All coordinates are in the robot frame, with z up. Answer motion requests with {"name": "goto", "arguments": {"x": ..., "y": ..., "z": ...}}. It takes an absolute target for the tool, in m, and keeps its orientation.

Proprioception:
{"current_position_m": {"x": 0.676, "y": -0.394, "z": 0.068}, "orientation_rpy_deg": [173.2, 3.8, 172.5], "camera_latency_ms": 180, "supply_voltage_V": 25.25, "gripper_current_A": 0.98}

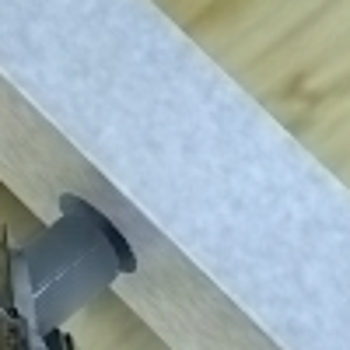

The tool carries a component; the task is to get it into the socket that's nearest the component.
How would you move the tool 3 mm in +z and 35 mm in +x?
{"name": "goto", "arguments": {"x": 0.711, "y": -0.394, "z": 0.071}}
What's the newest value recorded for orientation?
[173.2, 3.8, 172.5]
